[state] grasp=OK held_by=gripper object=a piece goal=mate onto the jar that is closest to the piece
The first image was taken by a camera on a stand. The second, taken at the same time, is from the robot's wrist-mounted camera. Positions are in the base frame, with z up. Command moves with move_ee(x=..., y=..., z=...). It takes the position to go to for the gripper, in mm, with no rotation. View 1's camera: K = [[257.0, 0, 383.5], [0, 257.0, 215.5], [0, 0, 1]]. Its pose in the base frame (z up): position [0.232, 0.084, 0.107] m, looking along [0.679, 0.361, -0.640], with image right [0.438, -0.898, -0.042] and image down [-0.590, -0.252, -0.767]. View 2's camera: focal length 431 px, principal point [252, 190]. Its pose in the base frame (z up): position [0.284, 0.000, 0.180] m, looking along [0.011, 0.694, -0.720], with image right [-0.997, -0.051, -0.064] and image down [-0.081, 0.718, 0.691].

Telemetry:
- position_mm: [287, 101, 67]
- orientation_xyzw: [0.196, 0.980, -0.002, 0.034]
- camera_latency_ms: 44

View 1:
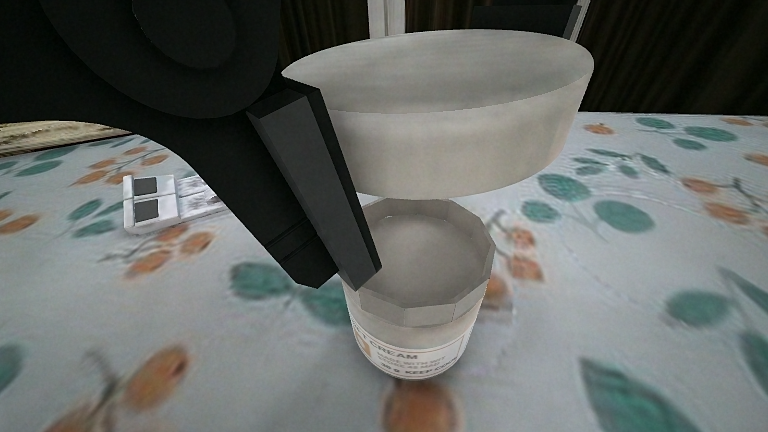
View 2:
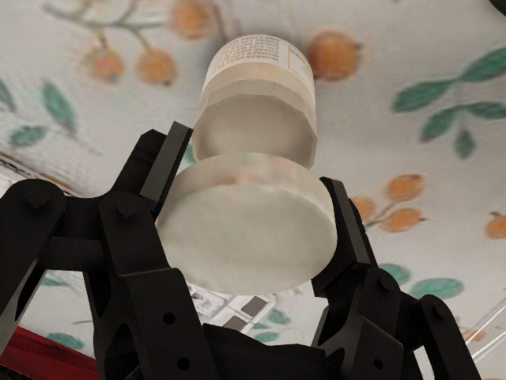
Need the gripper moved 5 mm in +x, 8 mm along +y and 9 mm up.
move_ee(x=292, y=109, z=76)
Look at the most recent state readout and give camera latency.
44 ms
